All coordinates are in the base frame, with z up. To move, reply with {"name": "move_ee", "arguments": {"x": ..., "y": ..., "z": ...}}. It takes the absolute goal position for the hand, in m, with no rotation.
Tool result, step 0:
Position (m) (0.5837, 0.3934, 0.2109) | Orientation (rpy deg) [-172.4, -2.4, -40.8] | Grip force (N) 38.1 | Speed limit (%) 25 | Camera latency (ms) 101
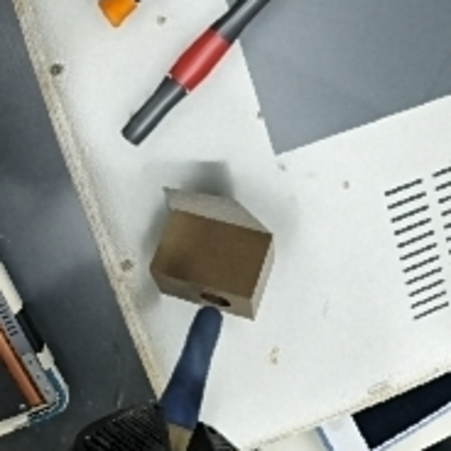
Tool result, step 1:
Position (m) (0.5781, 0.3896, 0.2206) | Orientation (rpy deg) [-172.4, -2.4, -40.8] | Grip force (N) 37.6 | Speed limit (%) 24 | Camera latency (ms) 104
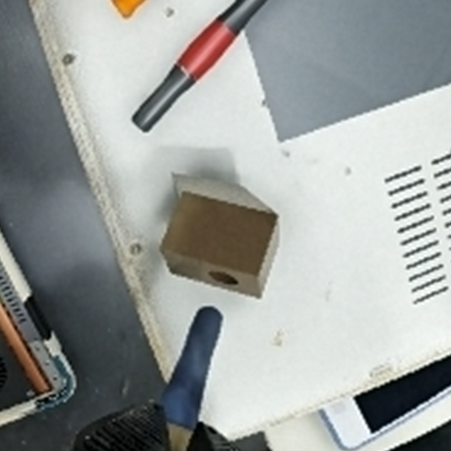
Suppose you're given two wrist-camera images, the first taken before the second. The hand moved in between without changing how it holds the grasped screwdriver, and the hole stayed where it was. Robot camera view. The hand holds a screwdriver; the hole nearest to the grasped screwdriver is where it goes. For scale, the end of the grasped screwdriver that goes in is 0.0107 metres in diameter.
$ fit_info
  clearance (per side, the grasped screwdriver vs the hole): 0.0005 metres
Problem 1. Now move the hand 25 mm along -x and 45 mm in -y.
{"name": "move_ee", "arguments": {"x": 0.5531, "y": 0.3446, "z": 0.2206}}

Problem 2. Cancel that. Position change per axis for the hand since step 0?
(-0.0056, -0.0038, 0.0097)

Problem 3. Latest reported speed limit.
24%
